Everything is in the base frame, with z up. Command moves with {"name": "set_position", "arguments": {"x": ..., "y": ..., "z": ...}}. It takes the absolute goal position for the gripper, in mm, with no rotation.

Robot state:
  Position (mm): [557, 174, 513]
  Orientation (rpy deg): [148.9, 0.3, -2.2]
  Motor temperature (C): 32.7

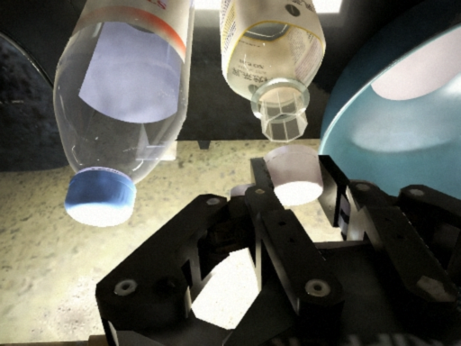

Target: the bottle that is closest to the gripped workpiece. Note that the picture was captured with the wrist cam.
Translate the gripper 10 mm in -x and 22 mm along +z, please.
{"name": "set_position", "arguments": {"x": 547, "y": 174, "z": 535}}

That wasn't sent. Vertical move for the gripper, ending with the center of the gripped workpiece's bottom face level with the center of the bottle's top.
{"name": "set_position", "arguments": {"x": 557, "y": 174, "z": 498}}
